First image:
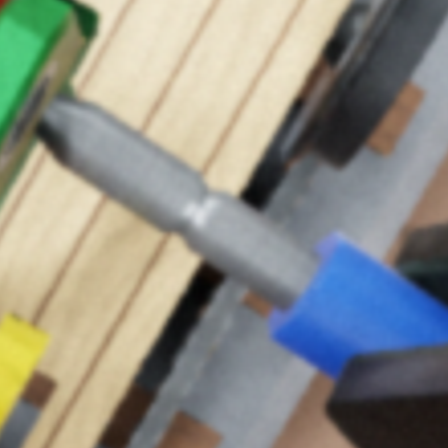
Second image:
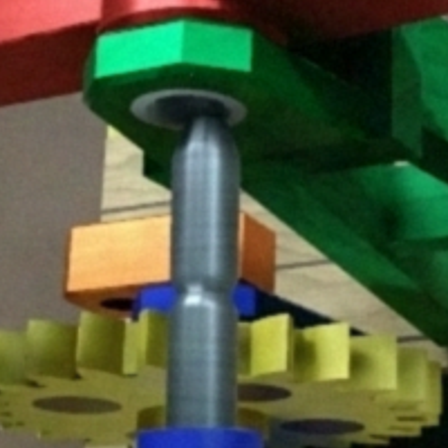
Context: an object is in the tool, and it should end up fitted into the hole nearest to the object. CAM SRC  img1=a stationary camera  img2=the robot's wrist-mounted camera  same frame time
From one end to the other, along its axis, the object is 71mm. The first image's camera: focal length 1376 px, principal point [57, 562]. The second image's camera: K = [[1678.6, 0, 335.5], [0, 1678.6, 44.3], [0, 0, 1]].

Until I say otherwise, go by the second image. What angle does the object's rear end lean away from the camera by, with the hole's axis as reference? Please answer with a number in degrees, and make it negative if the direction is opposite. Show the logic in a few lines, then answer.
If it were straight, the object would be seen about 70° from end-on
It's seen about 76° from end-on
Its rear end leans 76 - 70 = 6° further from the camera, so its leading end points nearer to the camera
Final answer: 6

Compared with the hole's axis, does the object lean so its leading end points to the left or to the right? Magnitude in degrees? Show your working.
Leading end at [206, 122]
30 mm back along its center line: [201, 417]
If it were straight, that would be at [195, 413]
The difference has a component of 6.4 px to the right
At about 10.28 px/mm, that's 6.4 / 10.28 = 0.6 mm
Its rear end leans asin(0.6 / 30) = 1° that way, so its leading end points to the left
Final answer: 1° left
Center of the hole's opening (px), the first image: [26, 115]
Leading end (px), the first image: [44, 111]
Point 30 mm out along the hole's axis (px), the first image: [286, 270]
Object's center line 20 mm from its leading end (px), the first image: [210, 222]
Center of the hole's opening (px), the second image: [188, 109]
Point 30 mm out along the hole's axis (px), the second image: [176, 399]
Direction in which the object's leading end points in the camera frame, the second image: [0.00, -0.96, 0.29]
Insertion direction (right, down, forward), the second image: [0.01, -0.92, 0.39]
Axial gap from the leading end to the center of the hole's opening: 1.2 mm
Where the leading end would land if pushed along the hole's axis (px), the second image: [207, 111]
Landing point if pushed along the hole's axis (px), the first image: [33, 105]

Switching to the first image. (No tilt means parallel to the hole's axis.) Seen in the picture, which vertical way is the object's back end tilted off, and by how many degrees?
Down, 3°
